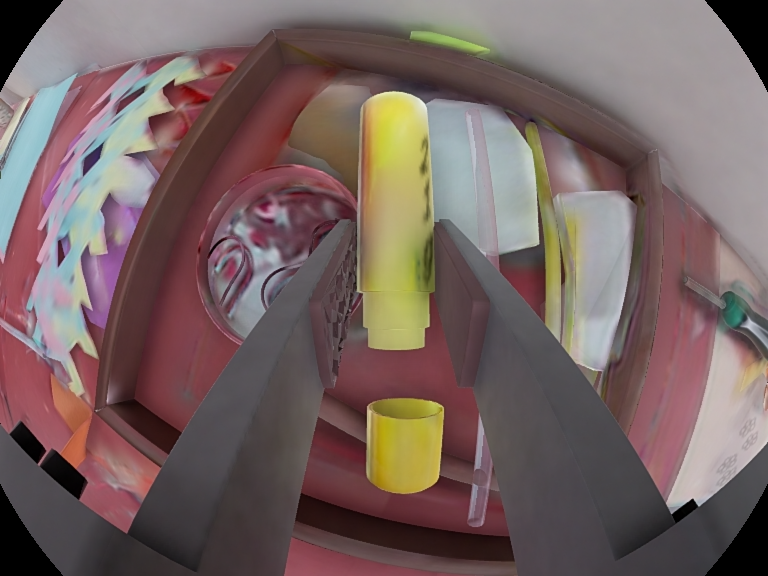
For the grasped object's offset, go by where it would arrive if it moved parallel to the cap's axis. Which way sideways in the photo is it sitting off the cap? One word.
left

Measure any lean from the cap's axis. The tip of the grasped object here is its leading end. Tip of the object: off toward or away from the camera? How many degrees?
Away, 2.5°

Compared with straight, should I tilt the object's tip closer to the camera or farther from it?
Closer to the camera.

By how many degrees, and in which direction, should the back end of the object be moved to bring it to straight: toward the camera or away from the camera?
2.5°, away from the camera
